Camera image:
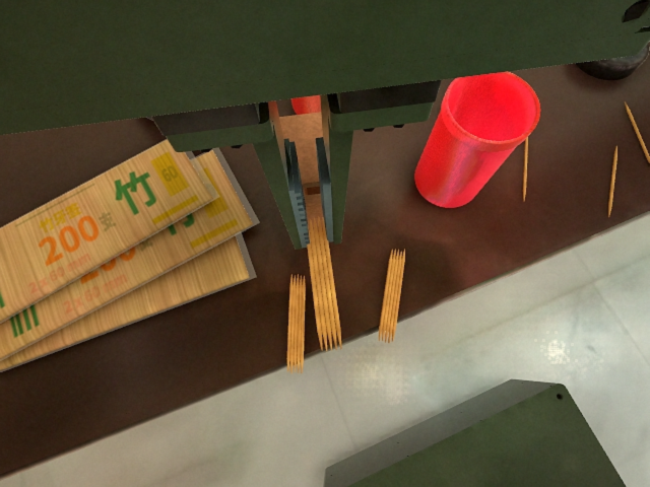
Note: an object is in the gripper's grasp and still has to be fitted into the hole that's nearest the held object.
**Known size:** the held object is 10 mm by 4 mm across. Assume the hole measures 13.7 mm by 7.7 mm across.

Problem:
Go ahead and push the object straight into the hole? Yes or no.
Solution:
No. Shift the object 4 mm to the right. Then guide it straight in.
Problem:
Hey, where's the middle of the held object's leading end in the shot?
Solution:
(314, 217)
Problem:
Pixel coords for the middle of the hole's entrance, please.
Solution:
(318, 190)
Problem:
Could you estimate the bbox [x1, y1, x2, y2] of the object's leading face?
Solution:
[304, 215, 323, 220]
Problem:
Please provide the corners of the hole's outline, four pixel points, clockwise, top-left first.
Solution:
(304, 188), (332, 184), (332, 192), (305, 195)
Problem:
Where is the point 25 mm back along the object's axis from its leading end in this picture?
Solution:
(320, 268)
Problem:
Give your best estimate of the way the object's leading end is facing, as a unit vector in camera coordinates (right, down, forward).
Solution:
[-0.13, -0.94, 0.33]
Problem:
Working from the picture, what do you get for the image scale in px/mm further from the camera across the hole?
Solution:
1.0
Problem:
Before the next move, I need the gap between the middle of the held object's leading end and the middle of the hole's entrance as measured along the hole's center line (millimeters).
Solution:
14
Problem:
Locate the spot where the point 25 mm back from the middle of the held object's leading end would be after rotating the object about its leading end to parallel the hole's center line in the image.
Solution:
(320, 268)
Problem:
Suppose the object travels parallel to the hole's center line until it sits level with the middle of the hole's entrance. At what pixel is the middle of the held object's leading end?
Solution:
(311, 191)
